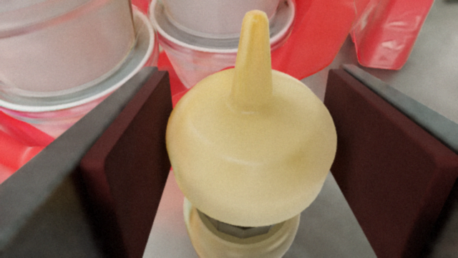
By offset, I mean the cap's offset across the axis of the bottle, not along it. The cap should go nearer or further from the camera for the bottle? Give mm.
Further, 4.5 mm.
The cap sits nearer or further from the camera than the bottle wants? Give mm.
Nearer, 4.5 mm.
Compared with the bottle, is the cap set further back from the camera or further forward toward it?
Further forward
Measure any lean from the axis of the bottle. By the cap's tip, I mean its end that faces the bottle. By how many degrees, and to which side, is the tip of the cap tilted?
2° to the right
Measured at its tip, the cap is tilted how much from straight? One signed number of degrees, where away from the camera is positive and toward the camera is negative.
-7°
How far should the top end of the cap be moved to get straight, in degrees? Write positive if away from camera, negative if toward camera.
-7°
